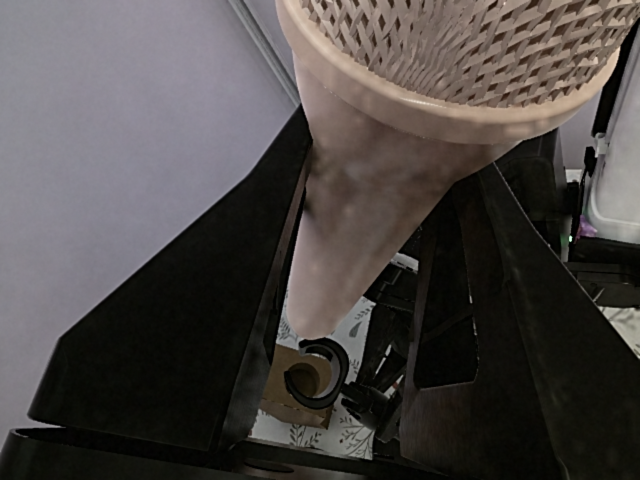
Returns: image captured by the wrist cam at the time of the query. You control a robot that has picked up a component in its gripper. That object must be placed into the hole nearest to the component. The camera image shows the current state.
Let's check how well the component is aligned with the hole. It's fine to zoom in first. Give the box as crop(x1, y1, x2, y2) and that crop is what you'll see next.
crop(160, 80, 510, 430)
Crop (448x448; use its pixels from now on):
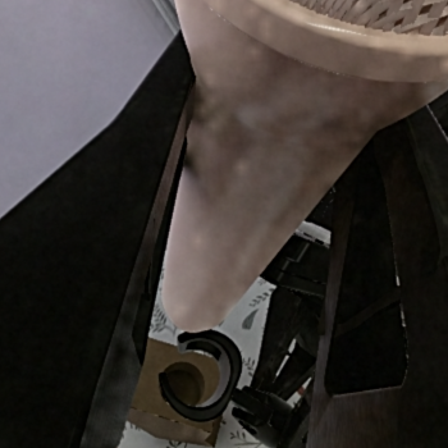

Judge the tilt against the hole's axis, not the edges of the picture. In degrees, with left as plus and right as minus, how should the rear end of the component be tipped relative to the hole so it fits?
-2°

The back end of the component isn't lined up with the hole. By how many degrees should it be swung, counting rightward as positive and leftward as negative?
+2°

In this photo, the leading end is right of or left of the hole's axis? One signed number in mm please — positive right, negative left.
-17

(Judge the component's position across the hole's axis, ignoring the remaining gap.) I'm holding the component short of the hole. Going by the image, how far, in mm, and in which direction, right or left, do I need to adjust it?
17 mm, right

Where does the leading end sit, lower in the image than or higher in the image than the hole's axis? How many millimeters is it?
Lower, 9 mm

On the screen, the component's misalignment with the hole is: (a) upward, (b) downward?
(b) downward

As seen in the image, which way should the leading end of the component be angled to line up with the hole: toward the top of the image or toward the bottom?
bottom

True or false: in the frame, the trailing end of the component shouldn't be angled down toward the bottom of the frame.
True
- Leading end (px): (192, 306)
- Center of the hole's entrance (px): (182, 384)
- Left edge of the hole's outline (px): (159, 383)
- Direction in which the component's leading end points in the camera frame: [-0.12, 0.41, 0.90]

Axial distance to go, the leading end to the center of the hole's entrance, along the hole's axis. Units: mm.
Can't tell exactly from nearly end-on: roughly 165 to 209 mm. A side view would settle it.
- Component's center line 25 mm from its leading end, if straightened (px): (200, 285)
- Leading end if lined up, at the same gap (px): (228, 290)
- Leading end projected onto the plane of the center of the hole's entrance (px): (160, 396)
